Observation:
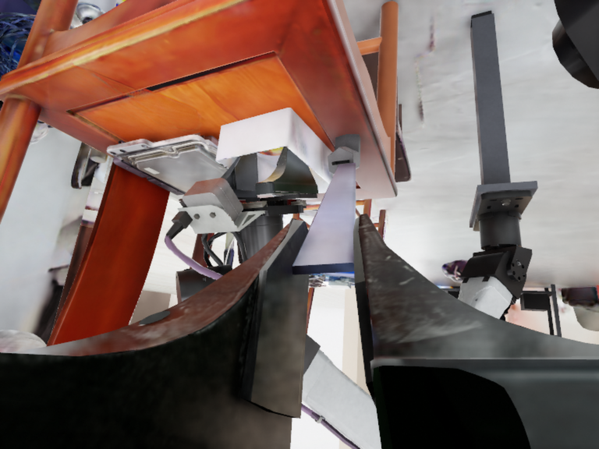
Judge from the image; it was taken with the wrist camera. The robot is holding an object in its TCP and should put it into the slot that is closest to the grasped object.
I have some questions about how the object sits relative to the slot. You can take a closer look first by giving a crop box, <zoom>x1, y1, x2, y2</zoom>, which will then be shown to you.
<zoom>300, 130, 400, 230</zoom>
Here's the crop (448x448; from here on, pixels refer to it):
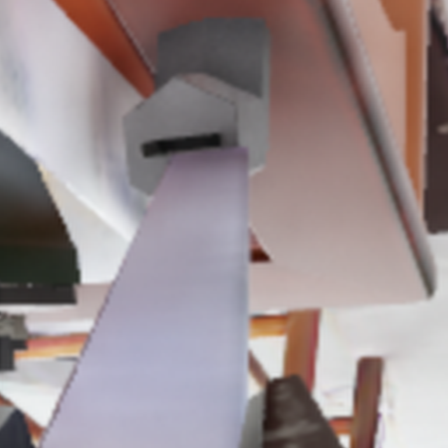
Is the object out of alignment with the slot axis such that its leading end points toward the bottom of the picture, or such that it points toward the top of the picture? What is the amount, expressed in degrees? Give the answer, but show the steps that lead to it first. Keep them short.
Leading end at (209, 156)
50 mm back along its center line: (204, 180)
If it were straight, that would be at (156, 173)
The difference has a component of 6.5 px toward the bottom of the picture
At about 4.51 px/mm, that's 6.5 / 4.51 = 1.4 mm
Its rear end leans asin(1.4 / 50) = 2° that way, so its leading end points toward the top of the picture
=> 2° up
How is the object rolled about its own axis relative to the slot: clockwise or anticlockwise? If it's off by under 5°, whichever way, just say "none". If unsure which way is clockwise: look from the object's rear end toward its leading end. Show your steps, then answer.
Across its leading end, its midline runs from (170, 160) to (249, 151)
Matched to the slot, that would run from (170, 161) to (249, 151)
So it's rolled about 1° clockwise
=> none
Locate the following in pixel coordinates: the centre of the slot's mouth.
(181, 145)
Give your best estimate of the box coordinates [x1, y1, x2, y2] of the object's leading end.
[170, 146, 249, 165]
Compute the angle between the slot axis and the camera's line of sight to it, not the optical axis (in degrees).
15
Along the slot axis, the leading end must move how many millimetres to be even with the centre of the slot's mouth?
Unclear at this size: probably 0 to 37 mm. A closer look would help.
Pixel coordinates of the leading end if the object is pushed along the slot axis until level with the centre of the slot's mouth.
(211, 155)
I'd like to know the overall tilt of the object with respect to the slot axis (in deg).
12
